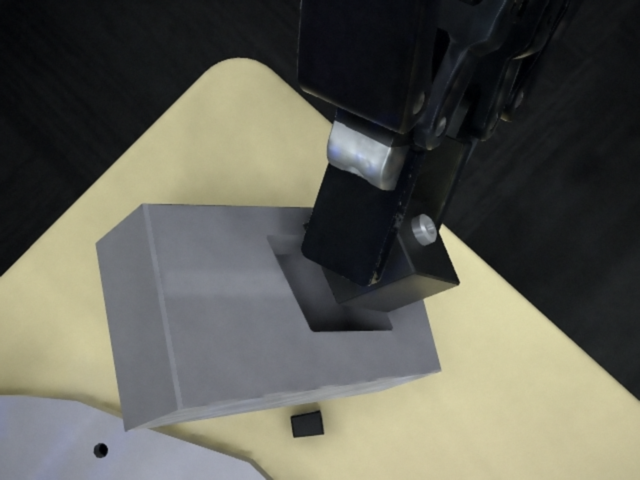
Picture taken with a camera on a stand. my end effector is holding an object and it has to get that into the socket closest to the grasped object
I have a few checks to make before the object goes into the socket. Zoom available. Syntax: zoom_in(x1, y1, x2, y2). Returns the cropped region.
zoom_in(210, 110, 500, 400)
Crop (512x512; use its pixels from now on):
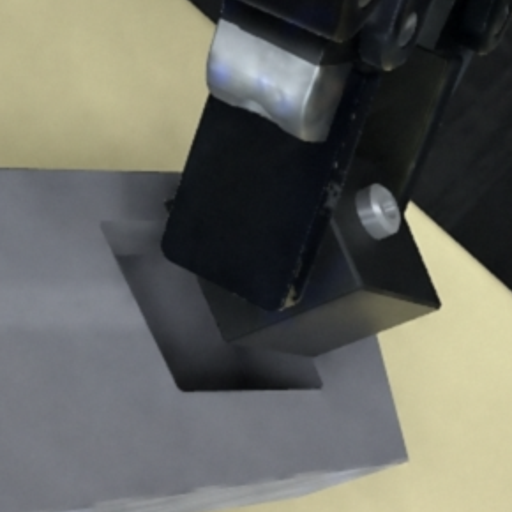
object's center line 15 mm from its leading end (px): [318, 249]
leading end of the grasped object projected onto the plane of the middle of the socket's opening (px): [215, 295]
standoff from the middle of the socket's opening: 6 mm
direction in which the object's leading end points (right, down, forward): [-0.79, 0.36, 0.51]
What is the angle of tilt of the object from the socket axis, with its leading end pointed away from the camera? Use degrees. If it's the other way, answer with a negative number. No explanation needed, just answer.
-17
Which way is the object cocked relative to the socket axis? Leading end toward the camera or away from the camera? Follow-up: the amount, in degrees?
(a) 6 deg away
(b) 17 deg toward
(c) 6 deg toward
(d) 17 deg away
b
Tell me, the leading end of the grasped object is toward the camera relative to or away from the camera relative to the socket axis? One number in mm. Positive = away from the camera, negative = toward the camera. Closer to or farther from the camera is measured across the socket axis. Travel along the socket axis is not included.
+1
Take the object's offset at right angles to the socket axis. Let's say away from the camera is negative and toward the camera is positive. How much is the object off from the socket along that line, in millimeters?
-1 mm
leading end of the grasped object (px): [239, 282]
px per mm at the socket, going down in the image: 6.3
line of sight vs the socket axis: 42 deg
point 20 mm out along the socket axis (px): [295, 267]
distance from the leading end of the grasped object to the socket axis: 2 mm
